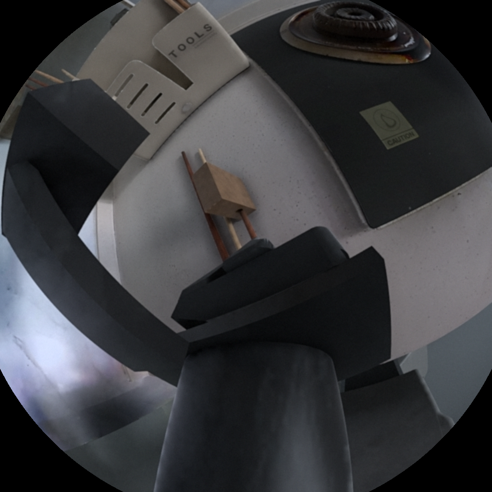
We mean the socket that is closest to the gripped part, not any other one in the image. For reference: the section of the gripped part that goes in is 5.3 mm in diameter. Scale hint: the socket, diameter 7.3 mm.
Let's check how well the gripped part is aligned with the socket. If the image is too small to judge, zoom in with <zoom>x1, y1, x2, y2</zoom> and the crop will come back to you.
<zoom>180, 150, 280, 250</zoom>
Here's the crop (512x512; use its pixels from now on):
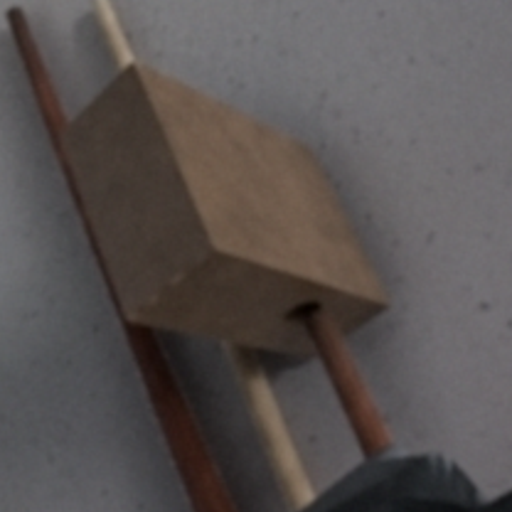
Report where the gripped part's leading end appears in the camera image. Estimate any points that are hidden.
(315, 316)
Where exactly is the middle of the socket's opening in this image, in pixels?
(301, 313)
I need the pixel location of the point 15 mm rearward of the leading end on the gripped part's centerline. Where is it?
(352, 394)
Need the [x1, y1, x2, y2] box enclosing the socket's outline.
[280, 301, 322, 326]
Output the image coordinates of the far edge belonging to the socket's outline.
(305, 322)
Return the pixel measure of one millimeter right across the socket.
6.1
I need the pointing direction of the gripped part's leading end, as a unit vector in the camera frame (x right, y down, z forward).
[-0.40, -0.89, 0.24]
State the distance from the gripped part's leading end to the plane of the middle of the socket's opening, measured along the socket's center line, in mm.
0.8 mm
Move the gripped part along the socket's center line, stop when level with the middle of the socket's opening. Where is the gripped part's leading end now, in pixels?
(313, 312)
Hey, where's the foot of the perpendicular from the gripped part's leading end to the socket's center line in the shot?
(303, 317)
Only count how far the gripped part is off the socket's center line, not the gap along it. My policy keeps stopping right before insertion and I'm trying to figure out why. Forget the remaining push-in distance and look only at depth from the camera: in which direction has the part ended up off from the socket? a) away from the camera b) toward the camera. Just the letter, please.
a
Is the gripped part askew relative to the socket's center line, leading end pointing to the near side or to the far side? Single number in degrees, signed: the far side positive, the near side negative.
-0.6
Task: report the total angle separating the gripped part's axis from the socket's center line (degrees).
0.7 deg
